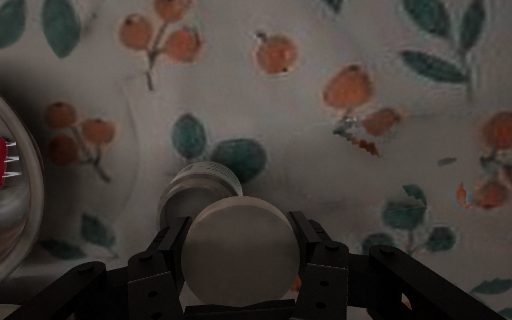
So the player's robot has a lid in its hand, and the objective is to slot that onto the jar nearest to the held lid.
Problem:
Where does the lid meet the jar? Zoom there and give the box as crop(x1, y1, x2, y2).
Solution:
crop(100, 30, 390, 320)
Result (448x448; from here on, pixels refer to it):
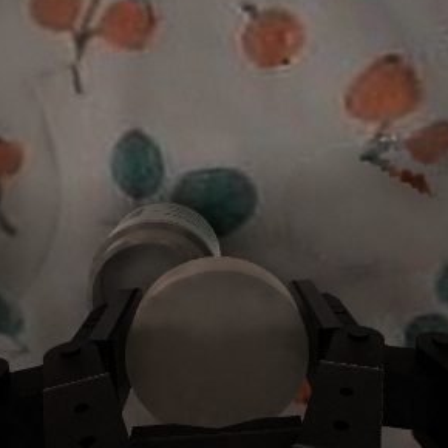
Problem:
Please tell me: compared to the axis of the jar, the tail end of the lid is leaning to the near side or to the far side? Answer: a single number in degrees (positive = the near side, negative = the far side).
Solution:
-0.1
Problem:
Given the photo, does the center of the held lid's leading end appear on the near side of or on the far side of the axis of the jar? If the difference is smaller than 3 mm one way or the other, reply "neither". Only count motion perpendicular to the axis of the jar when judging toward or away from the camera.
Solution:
neither
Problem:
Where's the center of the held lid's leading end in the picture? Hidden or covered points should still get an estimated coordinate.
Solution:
(217, 337)
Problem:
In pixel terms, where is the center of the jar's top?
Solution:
(150, 298)
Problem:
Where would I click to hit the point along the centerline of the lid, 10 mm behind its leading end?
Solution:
(217, 354)
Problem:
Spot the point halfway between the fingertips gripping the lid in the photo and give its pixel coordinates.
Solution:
(217, 315)
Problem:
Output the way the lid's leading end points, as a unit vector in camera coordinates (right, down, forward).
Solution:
[-0.05, -0.20, 0.98]
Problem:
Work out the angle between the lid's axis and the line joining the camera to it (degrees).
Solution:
27.8
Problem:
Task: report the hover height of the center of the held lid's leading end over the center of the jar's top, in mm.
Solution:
19.5
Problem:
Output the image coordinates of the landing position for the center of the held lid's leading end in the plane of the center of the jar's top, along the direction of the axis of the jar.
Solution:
(217, 309)
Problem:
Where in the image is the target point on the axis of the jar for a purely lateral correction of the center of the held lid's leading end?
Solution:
(141, 324)
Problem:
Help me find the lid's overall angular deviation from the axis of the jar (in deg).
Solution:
0.2
